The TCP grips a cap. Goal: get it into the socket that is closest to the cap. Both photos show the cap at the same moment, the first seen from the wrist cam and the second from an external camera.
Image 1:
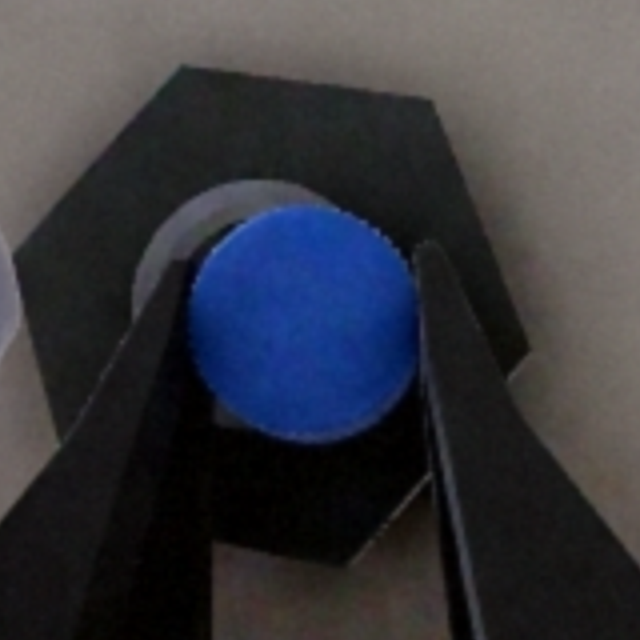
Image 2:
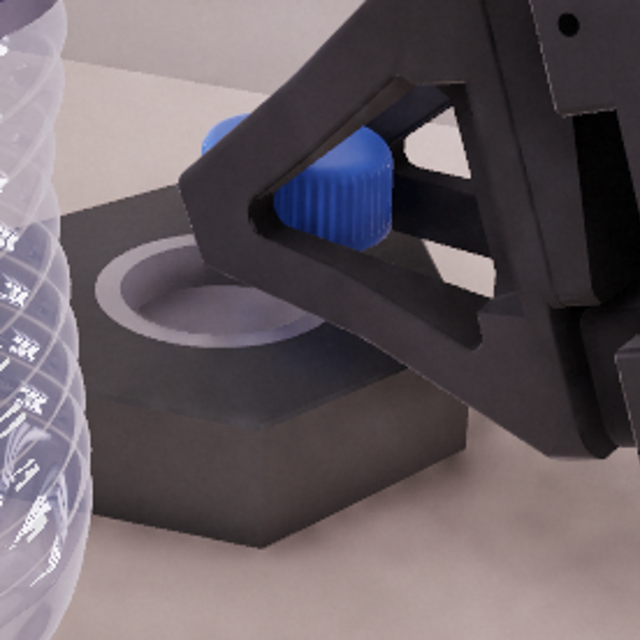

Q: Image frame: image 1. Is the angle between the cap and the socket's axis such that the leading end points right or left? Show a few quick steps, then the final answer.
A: Leading end at (311, 332)
10 mm back along its center line: (303, 319)
If it were straight, that would be at (299, 320)
The difference has a component of 4.8 px right
At about 8.01 px/mm, that's 4.8 / 8.01 = 0.6 mm
Its rear end leans asin(0.6 / 10) = 3° that way, so its leading end points left
Answer: Left
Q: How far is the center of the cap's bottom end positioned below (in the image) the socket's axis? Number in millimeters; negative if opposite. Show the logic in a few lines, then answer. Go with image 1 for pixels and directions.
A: Leading end at (311, 332), socket at (252, 302)
Gap along the axis ≈ 10.5 mm
Pushed straight in, it lands at (322, 342)
Its miss has a component of 40.2 px down in the image
Scale that way ≈ 6.8 px/mm
Offset = 40.2 / 6.8 = 5.9 mm
Answer: 5.9
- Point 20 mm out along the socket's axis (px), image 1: (219, 274)
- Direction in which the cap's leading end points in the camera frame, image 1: [0.01, 0.29, 0.96]
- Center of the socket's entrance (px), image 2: (222, 287)
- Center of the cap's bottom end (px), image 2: (296, 218)
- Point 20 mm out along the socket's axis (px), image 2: (219, 171)
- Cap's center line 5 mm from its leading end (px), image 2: (297, 189)
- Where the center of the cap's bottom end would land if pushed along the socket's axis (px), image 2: (296, 276)
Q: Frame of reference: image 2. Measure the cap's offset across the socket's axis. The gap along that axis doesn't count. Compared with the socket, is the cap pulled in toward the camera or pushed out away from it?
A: Pushed out
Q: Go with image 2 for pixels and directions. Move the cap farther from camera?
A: No
